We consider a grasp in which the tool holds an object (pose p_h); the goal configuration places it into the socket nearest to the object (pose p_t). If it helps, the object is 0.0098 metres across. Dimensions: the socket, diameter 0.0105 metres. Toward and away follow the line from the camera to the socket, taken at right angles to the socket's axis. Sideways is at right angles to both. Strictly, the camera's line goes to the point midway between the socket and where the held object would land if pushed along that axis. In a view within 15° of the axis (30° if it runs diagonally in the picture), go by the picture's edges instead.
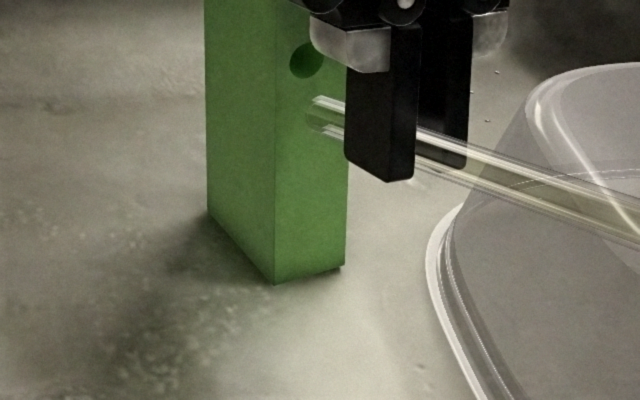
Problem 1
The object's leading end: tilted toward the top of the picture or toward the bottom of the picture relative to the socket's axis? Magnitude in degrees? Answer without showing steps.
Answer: Down, 11 degrees
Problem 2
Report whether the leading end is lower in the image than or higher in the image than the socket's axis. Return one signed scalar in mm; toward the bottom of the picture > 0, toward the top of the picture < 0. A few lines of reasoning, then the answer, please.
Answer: Leading end at [321, 113], socket at [306, 60]
Gap along the axis ≈ 15.2 mm
Pushed straight in, it lands at [293, 89]
Its miss has a component of 30.5 px toward the bottom of the picture
Scale that way ≈ 3.75 px/mm
Offset = 30.5 / 3.75 = 8.1 mm
Answer: 8.1
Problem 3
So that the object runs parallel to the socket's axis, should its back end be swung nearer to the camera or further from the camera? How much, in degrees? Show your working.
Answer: Leading end at [321, 113]
50 mm back along its center line: [427, 150]
If it were straight, that would be at [424, 203]
The difference has a component of 27.2 px nearer to the camera
At about 3.01 px/mm, that's 27.2 / 3.01 = 9.0 mm
Its back end leans asin(9.0 / 50) = 10° that way, so its leading end points further from the camera
Answer: Further, 10 degrees
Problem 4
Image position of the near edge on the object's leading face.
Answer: [308, 103]
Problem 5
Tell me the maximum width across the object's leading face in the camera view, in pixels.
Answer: 38 px
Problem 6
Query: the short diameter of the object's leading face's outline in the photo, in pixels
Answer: 32 px
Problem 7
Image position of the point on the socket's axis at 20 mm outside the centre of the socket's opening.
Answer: [344, 91]
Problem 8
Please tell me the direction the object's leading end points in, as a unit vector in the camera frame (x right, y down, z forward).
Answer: [-0.49, -0.22, 0.84]
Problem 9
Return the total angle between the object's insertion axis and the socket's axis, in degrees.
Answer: 15 degrees
